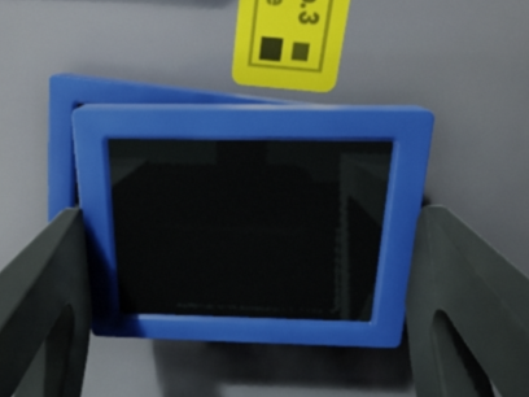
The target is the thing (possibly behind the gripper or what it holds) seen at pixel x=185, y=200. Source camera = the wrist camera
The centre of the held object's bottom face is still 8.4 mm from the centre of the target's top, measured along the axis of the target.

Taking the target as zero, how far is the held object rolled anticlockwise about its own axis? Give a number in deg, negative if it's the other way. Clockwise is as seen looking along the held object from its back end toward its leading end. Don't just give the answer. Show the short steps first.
Across its leading end, its midline runs from (91, 219) to (405, 226)
Matched to the target, that would run from (90, 202) to (402, 243)
So it's rolled about 7° anticlockwise
Answer: 7
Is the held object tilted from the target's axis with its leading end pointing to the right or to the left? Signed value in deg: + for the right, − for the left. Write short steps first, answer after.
Leading end at (244, 223)
10 mm back along its center line: (245, 246)
If it were straight, that would be at (244, 246)
The difference has a component of 0.9 px to the right
At about 6.52 px/mm, that's 0.9 / 6.52 = 0.1 mm
Its back end leans asin(0.1 / 10) = 1° that way, so its leading end points to the left
Answer: -1
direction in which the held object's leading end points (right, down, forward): [0.07, -0.33, 0.94]
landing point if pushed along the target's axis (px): (244, 206)
